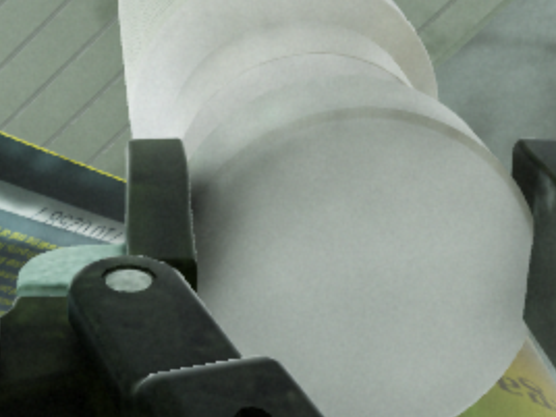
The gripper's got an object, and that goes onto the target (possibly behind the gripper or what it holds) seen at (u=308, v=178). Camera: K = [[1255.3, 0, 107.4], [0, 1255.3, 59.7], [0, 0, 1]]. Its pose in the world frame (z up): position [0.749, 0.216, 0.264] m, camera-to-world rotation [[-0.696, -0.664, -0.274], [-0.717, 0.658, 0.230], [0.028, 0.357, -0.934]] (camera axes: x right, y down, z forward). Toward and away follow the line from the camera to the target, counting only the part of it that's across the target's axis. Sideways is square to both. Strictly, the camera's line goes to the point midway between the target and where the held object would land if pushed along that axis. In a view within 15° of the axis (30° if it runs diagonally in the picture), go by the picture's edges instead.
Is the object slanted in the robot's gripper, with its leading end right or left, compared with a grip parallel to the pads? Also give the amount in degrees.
0 degrees
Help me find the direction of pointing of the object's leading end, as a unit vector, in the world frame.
[-0.09, 0.05, -0.99]
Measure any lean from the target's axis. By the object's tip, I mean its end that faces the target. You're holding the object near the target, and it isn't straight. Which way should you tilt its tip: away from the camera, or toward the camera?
toward
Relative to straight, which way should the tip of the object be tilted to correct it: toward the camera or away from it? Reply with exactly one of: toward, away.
toward
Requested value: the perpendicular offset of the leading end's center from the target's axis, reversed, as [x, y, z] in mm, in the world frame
[0.2, 0.3, 0.0]
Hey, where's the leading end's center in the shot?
[335, 238]
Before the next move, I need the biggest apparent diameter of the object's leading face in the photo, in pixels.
344
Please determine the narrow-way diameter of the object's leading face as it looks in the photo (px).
312
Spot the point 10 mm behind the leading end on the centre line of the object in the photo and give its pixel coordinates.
[348, 268]
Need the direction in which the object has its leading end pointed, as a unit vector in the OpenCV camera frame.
[0.00, -0.26, 0.97]
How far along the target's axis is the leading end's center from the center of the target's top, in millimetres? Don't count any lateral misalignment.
18.8 mm
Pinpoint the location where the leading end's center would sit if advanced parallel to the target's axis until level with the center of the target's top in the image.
[310, 177]
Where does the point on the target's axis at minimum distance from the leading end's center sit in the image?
[332, 238]
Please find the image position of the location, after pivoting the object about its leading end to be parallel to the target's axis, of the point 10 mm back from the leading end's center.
[350, 275]
